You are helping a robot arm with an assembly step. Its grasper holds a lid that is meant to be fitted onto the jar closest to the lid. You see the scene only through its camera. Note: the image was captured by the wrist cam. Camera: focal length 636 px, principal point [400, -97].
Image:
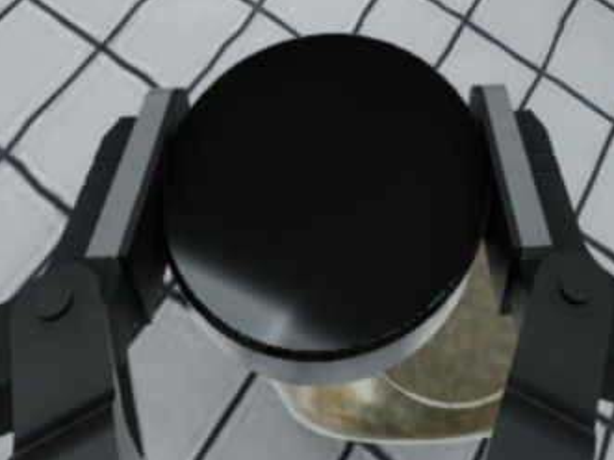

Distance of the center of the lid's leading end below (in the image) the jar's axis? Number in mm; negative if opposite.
-13
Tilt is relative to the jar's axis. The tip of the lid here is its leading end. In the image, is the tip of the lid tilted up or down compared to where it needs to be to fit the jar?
down
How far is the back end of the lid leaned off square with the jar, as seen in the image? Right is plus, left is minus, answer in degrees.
-6°
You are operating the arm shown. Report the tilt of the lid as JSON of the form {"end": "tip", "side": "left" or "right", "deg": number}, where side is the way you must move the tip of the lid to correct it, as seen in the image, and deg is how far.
{"end": "tip", "side": "left", "deg": 6}
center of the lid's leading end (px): [330, 203]
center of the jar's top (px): [454, 269]
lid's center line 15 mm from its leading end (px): [328, 170]
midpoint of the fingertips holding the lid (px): [332, 118]
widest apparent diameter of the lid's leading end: 319 px
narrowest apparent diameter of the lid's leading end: 296 px
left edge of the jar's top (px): [343, 269]
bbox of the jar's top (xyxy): [344, 152, 558, 407]
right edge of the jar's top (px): [559, 269]
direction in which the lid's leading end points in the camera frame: [-0.05, 0.74, 0.67]
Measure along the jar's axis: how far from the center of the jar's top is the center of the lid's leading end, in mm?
Unclear from nearly end-on: roughly 17 to 35 mm. A side view would settle it.
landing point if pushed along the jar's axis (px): [323, 209]
